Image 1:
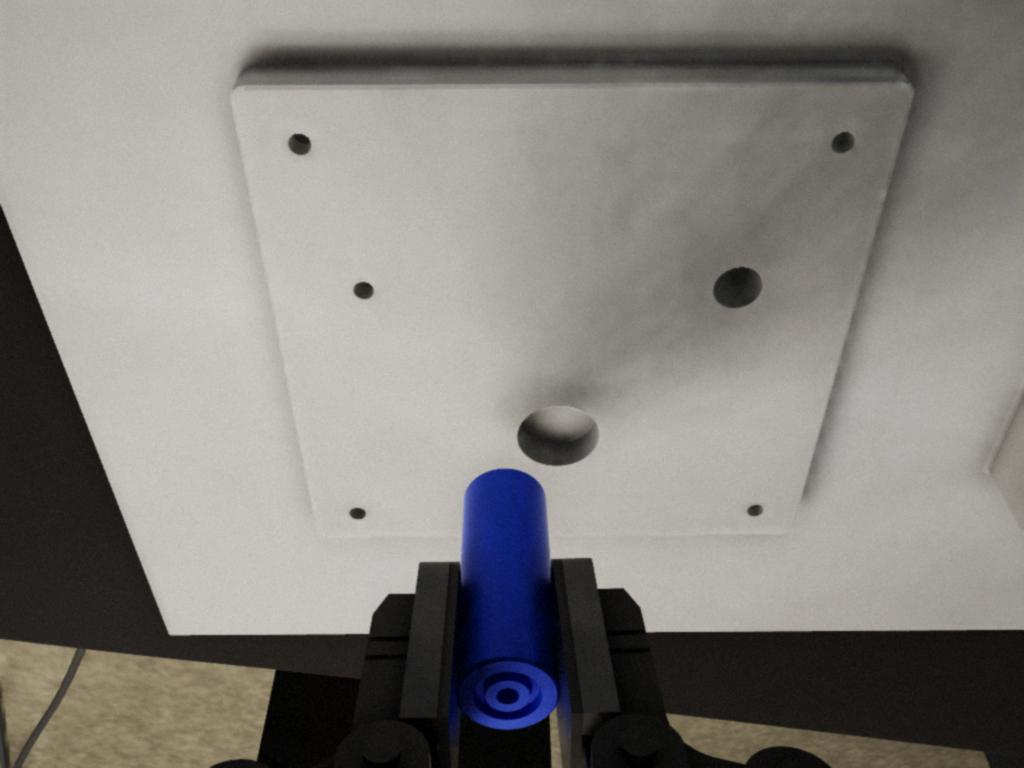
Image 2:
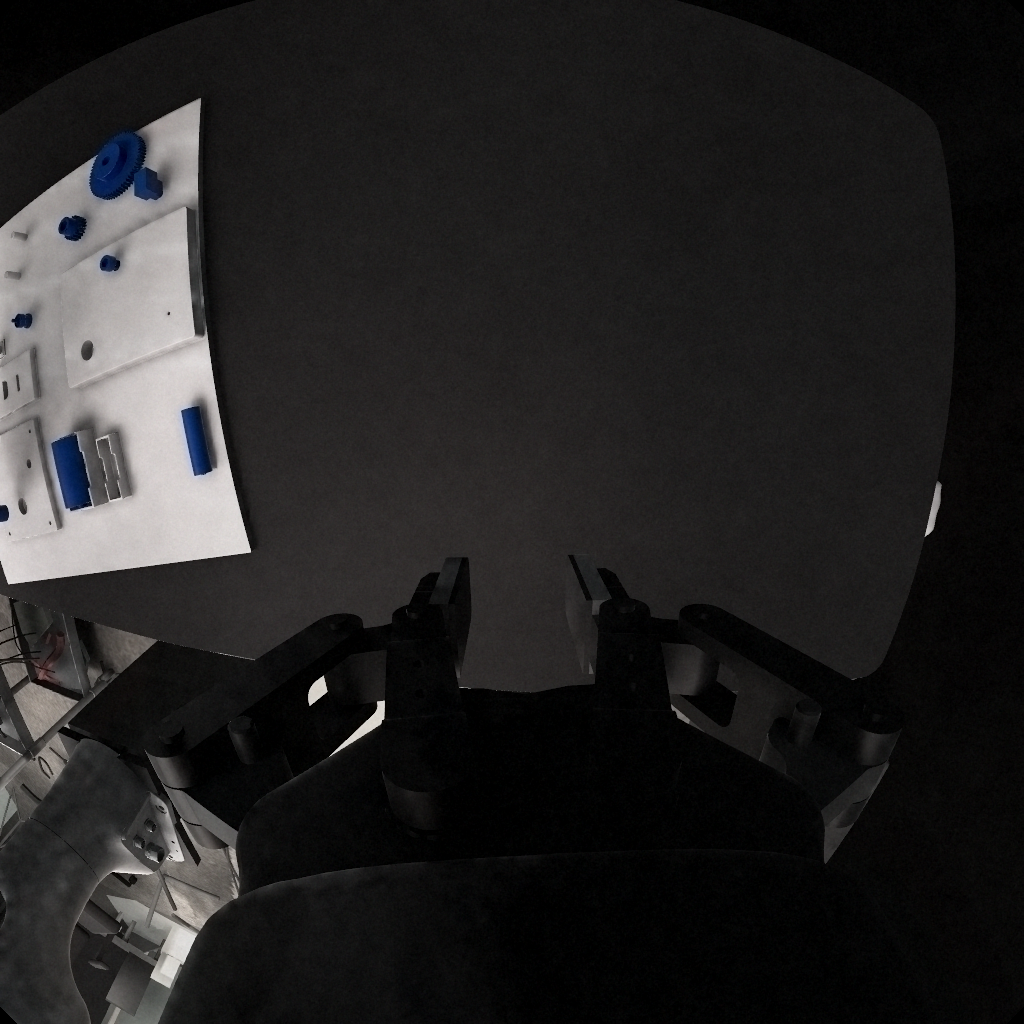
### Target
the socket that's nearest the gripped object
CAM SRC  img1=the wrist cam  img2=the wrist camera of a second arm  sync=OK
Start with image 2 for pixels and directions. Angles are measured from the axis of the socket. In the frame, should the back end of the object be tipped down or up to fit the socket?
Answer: down

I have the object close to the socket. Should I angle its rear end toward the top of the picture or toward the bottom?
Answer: Bottom

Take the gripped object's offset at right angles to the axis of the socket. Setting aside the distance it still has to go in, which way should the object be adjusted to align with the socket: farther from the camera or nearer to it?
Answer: Nearer
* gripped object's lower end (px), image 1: (504, 500)
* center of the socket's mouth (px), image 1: (558, 436)
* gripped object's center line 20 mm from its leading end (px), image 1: (505, 569)
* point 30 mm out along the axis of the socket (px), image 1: (565, 546)
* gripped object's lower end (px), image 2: (5, 513)
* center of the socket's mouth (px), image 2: (22, 506)
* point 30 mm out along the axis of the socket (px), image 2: (1, 514)
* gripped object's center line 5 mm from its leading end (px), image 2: (2, 513)
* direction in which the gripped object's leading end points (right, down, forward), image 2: [-0.01, -0.11, 0.99]
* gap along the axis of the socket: 17.7 mm
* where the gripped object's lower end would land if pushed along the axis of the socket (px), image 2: (17, 508)
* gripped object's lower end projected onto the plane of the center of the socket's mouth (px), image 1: (504, 438)

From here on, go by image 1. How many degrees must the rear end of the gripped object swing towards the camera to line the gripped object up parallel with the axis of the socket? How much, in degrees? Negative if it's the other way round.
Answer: -9
